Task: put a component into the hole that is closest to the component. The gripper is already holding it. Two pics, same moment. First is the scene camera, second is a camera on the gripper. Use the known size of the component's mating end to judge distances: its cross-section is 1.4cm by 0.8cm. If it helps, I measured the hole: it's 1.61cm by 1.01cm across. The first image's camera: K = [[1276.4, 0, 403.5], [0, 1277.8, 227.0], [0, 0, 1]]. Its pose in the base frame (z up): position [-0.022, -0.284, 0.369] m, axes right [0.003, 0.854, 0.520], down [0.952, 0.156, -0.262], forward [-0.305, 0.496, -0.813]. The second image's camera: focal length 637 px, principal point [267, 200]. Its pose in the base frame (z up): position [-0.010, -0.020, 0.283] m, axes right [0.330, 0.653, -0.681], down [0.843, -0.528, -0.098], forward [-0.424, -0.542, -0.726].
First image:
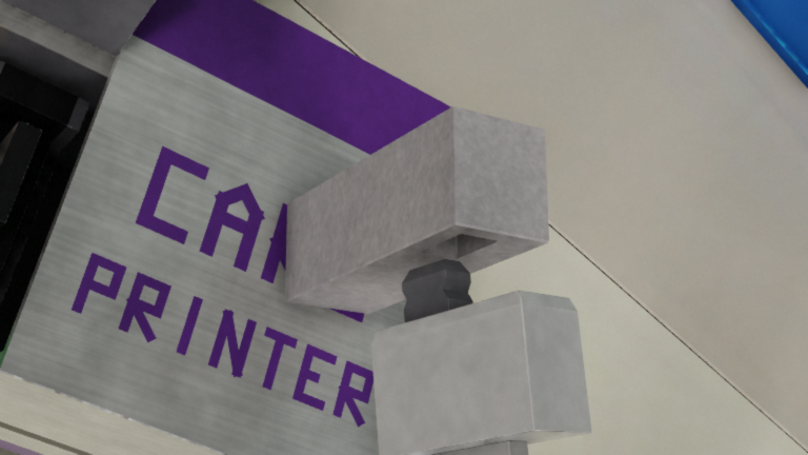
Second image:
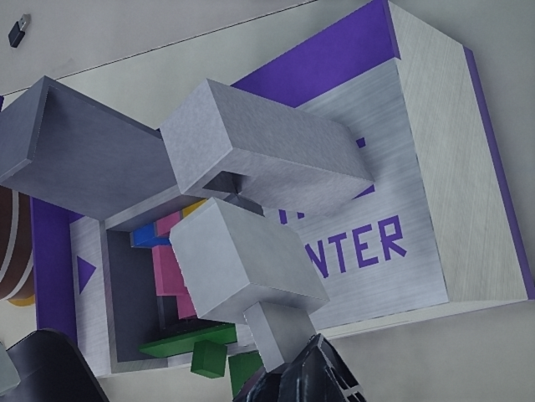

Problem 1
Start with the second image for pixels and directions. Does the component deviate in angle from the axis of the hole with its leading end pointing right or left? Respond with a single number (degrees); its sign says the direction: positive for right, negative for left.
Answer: -3.2
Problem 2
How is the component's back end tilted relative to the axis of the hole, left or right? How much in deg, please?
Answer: right, 3.2°
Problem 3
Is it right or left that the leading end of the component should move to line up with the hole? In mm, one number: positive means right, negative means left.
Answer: -0.1
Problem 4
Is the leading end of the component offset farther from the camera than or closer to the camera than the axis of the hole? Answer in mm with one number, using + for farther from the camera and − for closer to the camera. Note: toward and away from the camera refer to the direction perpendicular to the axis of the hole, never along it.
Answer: 5.7
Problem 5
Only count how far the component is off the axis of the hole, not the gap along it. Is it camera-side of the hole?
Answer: No.
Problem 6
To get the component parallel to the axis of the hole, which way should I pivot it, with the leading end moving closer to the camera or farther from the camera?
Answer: closer
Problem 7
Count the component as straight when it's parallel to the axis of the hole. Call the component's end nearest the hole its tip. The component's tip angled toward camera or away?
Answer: away
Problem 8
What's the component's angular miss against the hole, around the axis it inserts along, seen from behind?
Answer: 11.2 degrees clockwise
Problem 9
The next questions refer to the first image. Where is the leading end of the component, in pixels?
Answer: [434, 265]
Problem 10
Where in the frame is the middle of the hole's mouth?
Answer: [458, 246]
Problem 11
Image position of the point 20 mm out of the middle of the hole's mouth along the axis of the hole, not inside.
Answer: [460, 335]
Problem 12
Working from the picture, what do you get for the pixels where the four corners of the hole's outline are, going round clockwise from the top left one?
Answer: [419, 252], [460, 233], [499, 241], [456, 258]
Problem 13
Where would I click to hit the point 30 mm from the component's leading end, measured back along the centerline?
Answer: [446, 400]
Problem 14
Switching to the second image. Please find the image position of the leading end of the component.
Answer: [236, 200]
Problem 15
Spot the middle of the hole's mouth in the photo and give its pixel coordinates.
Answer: [230, 182]
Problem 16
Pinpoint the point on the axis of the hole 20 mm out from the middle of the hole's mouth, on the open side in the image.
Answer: [250, 238]
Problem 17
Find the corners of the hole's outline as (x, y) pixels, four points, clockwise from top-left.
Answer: [201, 188], [222, 170], [258, 177], [237, 194]
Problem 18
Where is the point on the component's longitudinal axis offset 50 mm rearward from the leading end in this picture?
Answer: [298, 340]
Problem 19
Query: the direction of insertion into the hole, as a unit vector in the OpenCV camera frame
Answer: [-0.33, -0.84, 0.42]
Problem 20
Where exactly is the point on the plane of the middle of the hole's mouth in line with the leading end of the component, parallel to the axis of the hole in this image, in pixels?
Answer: [233, 190]
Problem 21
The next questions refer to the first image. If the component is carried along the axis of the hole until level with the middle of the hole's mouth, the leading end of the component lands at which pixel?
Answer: [434, 249]
